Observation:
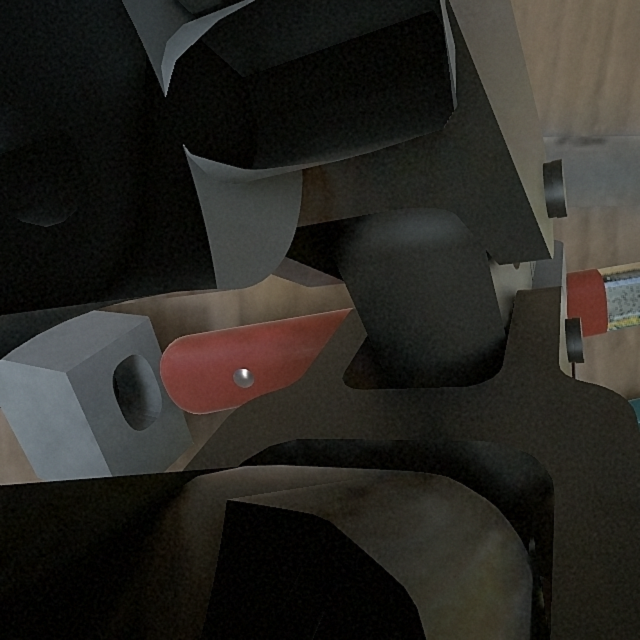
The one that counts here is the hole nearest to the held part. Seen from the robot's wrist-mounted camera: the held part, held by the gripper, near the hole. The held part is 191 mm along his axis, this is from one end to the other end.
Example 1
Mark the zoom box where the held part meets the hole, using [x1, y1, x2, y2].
[40, 240, 330, 530]
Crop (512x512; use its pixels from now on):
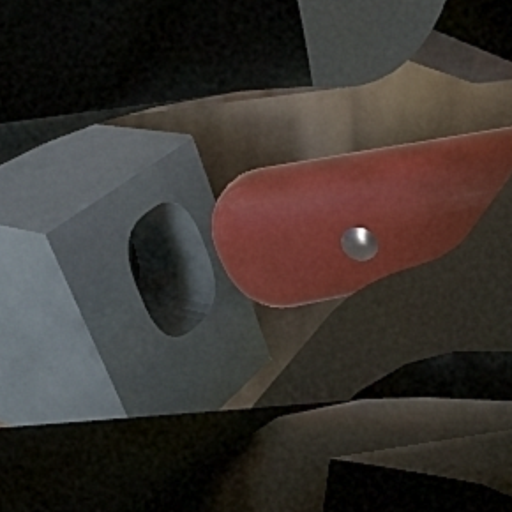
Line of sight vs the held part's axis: 61°
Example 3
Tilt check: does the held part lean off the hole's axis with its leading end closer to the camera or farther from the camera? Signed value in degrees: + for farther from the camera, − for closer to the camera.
-14
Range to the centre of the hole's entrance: 13.3 cm
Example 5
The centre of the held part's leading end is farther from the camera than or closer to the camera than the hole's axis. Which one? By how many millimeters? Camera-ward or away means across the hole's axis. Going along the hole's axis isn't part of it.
Closer, 3 mm
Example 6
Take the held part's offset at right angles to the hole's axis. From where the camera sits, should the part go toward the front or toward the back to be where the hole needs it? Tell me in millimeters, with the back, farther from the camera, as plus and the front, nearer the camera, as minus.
+3 mm
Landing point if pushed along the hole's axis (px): [166, 236]
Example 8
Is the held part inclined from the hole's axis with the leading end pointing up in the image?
No
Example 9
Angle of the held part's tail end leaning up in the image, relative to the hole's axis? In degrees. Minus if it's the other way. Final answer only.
19
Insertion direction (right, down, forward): [-0.86, -0.08, 0.51]
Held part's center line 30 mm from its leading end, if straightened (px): [429, 285]
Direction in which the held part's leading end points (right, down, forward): [-0.96, 0.18, 0.22]
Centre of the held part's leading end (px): [224, 247]
